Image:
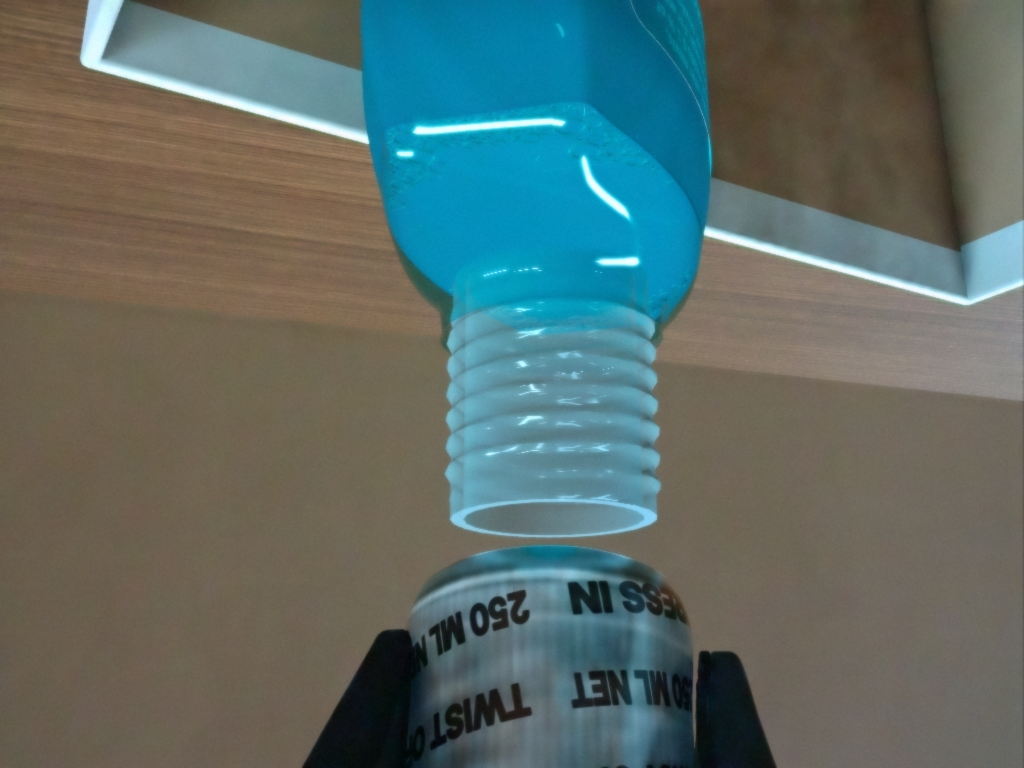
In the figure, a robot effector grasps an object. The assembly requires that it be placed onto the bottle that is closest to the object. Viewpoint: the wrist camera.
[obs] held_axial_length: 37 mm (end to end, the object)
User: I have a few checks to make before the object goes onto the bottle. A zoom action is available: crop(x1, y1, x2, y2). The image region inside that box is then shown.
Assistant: crop(250, 318, 700, 768)
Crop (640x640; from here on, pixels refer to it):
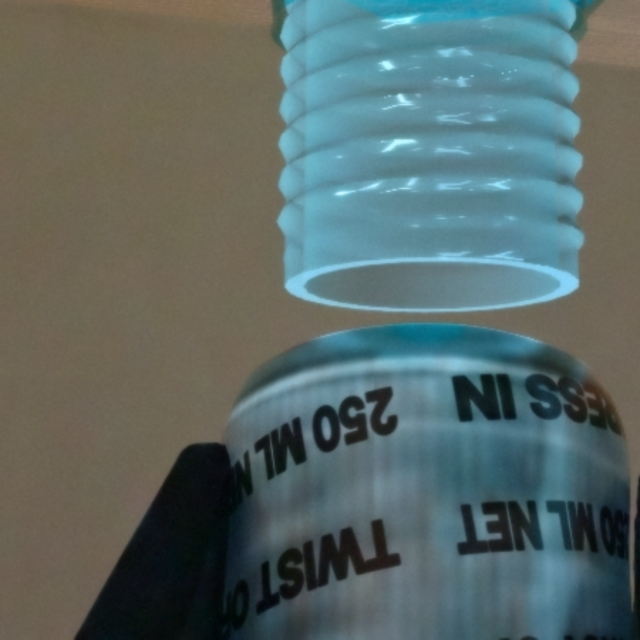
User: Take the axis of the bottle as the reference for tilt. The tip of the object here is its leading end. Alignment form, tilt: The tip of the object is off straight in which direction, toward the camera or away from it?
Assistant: The tip is off straight by 16.1° away from the camera.
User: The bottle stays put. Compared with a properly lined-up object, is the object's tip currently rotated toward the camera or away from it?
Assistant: The tip is rotated 16.1° away from the camera.
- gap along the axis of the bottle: 8 mm
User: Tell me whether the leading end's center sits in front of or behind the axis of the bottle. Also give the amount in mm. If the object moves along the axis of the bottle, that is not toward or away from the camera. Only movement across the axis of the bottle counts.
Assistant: behind, 7 mm
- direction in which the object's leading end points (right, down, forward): [0.01, -0.83, 0.55]
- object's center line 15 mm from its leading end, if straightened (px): (426, 587)
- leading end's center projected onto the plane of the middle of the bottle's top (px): (422, 303)
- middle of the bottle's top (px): (431, 287)
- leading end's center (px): (423, 399)
